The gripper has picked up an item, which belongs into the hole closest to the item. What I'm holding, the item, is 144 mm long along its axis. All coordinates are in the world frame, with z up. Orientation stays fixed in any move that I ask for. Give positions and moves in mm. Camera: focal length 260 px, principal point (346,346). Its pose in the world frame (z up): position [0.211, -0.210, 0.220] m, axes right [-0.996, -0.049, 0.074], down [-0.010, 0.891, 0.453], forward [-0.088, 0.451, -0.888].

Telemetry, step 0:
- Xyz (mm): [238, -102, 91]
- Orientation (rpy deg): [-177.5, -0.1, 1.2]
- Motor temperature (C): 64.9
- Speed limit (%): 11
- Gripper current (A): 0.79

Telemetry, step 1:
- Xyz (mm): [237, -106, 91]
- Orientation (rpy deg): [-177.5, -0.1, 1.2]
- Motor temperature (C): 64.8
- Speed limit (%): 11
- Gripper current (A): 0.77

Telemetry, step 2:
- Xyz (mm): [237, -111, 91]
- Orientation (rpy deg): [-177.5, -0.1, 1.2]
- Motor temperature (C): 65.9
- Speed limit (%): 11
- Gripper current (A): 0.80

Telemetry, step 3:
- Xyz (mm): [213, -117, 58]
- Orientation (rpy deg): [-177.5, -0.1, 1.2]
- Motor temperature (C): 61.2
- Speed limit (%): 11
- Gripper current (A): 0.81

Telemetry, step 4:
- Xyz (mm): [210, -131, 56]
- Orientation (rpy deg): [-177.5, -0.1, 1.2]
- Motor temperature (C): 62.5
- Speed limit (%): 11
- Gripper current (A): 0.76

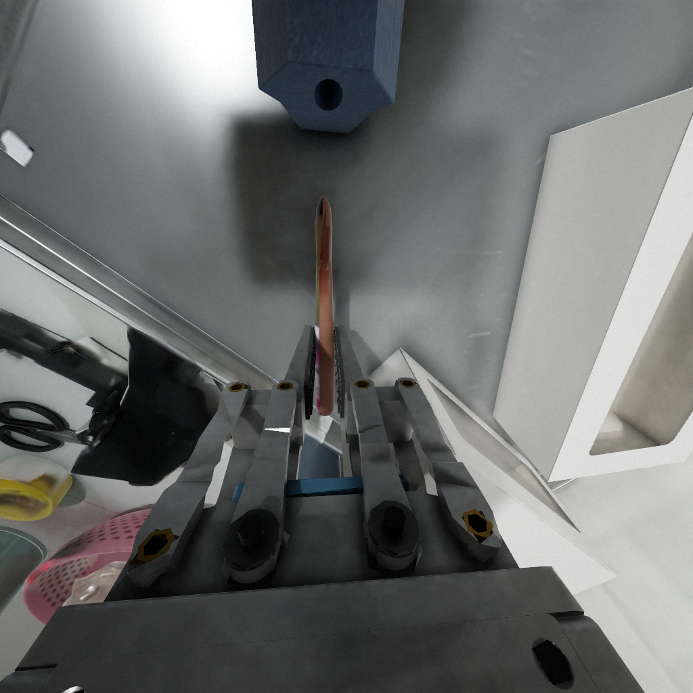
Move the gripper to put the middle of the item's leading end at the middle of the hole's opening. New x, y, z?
[208, -170, 68]
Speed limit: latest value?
11%
